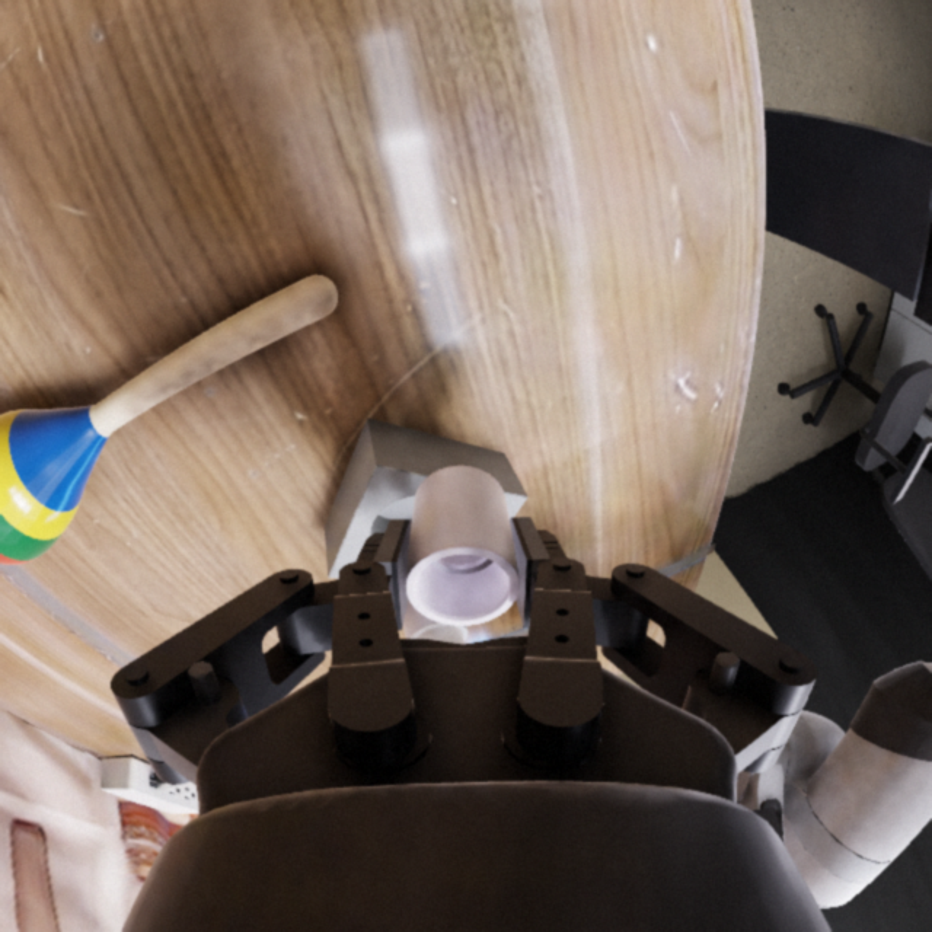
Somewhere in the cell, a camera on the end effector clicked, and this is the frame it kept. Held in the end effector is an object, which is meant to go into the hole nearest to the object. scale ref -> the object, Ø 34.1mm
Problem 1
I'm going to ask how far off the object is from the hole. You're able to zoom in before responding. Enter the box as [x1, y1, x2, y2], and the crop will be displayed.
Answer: [270, 230, 640, 600]
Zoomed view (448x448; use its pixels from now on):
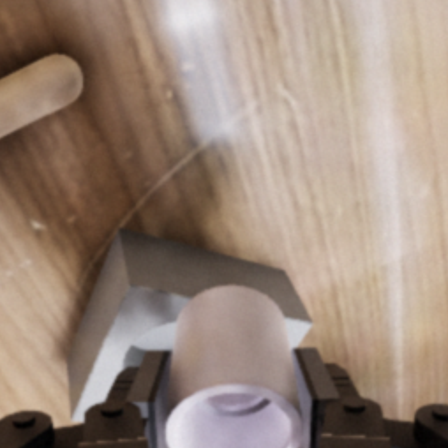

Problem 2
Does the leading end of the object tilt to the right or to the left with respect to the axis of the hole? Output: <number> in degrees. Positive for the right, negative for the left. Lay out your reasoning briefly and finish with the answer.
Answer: Leading end at (230,332)
30 mm back along its center line: (232,398)
If it were straight, that would be at (259,407)
The difference has a component of 22.8 px to the left
At about 3.77 px/mm, that's 22.8 / 3.77 = 6.0 mm
Its back end leans asin(6.0 / 30) = 12° that way, so its leading end points to the right
Final answer: 12

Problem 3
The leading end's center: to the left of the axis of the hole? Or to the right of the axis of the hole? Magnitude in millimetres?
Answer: right, 19.4 mm

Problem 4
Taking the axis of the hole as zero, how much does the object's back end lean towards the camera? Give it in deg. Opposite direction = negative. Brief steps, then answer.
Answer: If it were straight, the object would be seen about 46° from end-on
It's seen about 35° from end-on
Its back end leans 46 - 35 = 11° nearer to the camera, so its leading end points further from the camera
Final answer: 11

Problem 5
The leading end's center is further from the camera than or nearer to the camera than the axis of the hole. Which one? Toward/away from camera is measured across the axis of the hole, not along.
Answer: nearer
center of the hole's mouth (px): (178,363)
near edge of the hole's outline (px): (163,324)
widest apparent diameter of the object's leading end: 110 px
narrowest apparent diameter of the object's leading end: 90 px
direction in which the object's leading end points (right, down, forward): [-0.03, -0.51, 0.86]
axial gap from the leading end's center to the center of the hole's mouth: 15.6 mm
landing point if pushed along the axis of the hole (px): (218,299)
